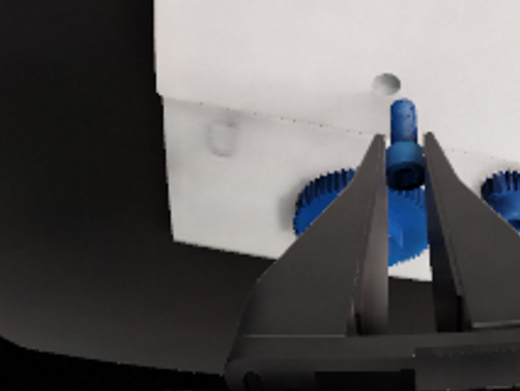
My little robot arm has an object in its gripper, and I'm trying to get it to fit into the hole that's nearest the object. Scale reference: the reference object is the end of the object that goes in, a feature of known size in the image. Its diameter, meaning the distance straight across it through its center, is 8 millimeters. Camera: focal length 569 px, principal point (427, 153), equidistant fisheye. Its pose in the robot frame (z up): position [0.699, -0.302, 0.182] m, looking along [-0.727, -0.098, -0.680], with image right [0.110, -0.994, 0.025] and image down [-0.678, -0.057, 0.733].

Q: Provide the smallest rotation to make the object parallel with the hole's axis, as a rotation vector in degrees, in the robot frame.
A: [-2, -1, 0]

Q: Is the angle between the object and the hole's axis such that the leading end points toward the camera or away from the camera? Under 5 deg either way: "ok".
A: ok

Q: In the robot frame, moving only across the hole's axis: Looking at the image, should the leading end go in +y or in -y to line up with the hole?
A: +y

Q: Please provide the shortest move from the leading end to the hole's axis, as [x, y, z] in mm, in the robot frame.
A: [1.1, 5.4, 0.0]

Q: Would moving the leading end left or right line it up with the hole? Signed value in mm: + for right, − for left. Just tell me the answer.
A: -5.4

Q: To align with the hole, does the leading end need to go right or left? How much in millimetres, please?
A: left, 5.4 mm

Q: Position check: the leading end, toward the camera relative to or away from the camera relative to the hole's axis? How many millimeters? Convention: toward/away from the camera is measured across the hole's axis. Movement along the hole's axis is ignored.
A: away, 1.4 mm

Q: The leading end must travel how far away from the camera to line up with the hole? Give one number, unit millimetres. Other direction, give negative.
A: -1.4

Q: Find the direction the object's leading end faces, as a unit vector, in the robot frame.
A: [-0.01, 0.03, -1.00]

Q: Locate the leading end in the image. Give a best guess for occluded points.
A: (403, 108)

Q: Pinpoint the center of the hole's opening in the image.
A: (386, 85)

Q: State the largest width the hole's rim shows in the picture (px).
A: 28 px

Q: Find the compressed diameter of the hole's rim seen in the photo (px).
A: 22 px

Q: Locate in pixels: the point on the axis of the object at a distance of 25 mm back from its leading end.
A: (405, 169)

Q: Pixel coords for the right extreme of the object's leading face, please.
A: (416, 108)

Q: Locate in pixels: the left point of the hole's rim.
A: (372, 84)

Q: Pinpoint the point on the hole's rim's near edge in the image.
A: (386, 73)

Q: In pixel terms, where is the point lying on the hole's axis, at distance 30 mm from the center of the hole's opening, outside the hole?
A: (383, 154)

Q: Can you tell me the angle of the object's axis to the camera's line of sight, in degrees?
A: 42 deg

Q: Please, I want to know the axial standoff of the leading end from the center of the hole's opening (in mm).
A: 9.2 mm

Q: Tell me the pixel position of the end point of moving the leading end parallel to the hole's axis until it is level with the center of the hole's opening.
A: (403, 88)
